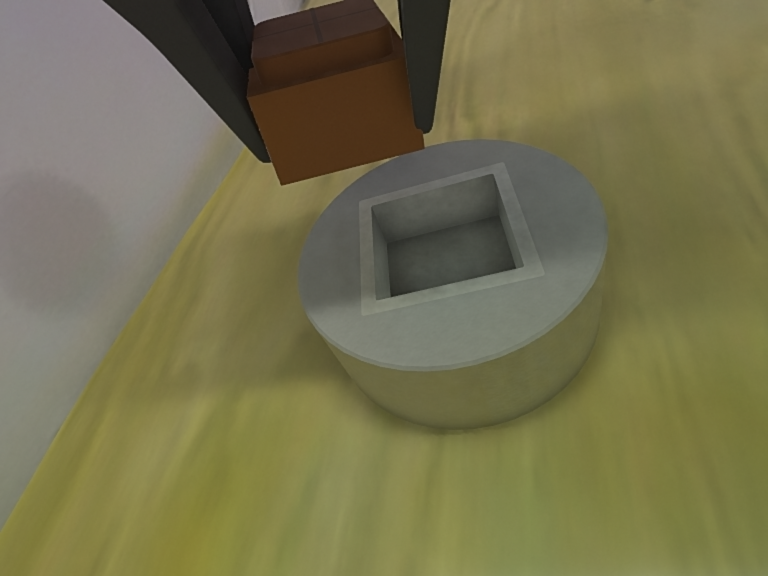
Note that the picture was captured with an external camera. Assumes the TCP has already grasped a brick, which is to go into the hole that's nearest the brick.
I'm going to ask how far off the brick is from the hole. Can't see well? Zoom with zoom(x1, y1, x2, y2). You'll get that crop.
zoom(210, 20, 600, 410)
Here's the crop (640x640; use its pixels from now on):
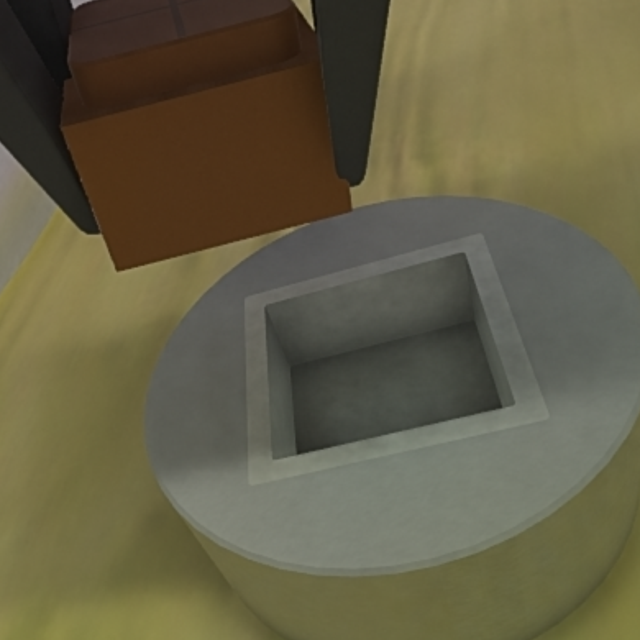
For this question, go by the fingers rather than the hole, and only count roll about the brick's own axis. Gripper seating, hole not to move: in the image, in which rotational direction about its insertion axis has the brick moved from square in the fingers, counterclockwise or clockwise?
Counterclockwise
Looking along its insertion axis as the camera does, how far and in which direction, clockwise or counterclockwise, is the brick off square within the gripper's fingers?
It's 9° counterclockwise off square in the fingers.
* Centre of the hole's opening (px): (374, 349)
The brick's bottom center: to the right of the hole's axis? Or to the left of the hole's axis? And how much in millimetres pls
Left, 13.2 mm
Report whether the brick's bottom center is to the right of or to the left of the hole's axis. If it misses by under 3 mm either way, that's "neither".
Left
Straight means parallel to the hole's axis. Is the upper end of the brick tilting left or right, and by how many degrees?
Right, 7 degrees
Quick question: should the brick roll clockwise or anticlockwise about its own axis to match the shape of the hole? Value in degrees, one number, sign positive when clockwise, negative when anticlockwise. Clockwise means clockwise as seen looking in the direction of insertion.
+9
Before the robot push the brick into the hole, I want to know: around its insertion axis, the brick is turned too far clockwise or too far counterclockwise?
Too far counterclockwise
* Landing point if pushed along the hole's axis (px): (265, 297)
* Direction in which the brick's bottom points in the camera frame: [0.18, 0.70, 0.69]
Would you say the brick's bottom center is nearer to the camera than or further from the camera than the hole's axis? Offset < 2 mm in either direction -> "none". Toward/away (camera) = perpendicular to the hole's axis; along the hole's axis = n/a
Further
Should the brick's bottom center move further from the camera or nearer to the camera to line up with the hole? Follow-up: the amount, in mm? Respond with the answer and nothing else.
Nearer, 20.5 mm
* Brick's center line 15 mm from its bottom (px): (193, 82)
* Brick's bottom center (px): (220, 188)
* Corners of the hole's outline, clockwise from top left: (264, 305), (464, 251), (516, 405), (272, 460)
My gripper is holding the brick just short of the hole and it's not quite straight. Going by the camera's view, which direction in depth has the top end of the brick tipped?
Away from the camera
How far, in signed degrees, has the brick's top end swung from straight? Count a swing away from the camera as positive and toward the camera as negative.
+4°
